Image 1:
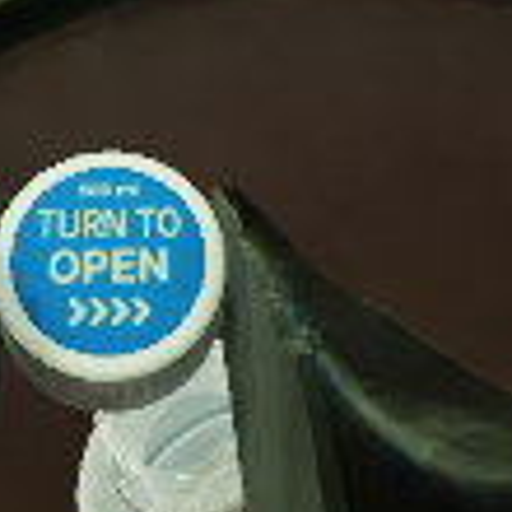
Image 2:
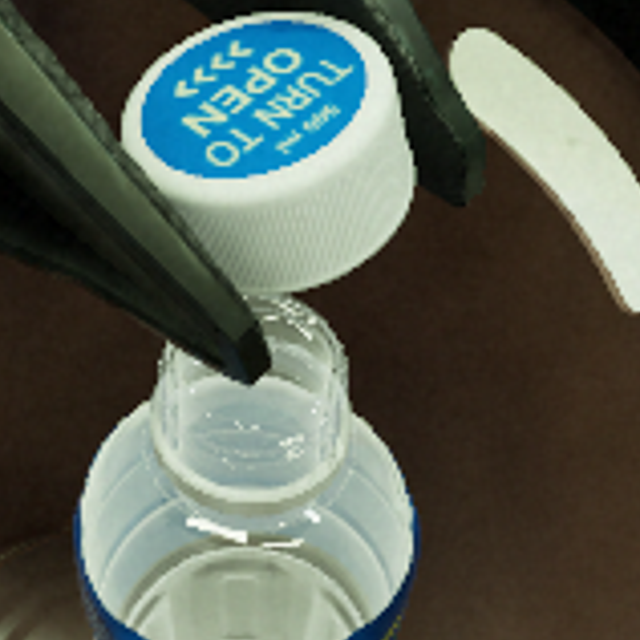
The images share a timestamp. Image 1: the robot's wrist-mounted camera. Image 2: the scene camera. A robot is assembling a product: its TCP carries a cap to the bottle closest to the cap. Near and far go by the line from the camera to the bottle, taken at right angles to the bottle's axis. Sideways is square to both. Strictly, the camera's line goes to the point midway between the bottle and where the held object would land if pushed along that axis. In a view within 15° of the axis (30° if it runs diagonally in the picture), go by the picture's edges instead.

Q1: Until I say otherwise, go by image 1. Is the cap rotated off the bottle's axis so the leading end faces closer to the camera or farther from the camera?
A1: Farther

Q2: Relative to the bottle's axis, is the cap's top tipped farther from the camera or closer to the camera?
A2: Closer

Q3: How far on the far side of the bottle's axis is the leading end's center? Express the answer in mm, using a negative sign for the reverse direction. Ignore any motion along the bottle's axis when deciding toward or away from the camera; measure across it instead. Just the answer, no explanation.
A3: 1.6

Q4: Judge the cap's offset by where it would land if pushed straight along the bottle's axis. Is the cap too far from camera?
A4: Yes

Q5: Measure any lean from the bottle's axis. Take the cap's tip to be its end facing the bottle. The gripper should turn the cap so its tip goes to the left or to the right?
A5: So the tip goes to the right.

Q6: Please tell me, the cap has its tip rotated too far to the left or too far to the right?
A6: Too far to the left.
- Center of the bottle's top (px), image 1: (169, 398)
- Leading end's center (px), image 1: (111, 295)
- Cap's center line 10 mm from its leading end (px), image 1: (109, 269)
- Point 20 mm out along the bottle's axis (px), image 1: (138, 344)
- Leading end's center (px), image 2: (281, 188)
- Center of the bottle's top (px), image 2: (253, 354)
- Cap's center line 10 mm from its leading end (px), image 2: (262, 126)
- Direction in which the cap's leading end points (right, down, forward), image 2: [0.11, 0.66, 0.74]
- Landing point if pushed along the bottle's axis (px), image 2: (264, 359)
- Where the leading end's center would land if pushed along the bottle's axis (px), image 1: (165, 389)

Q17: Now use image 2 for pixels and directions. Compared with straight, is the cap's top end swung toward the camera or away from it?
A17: The top end is swung toward the camera.
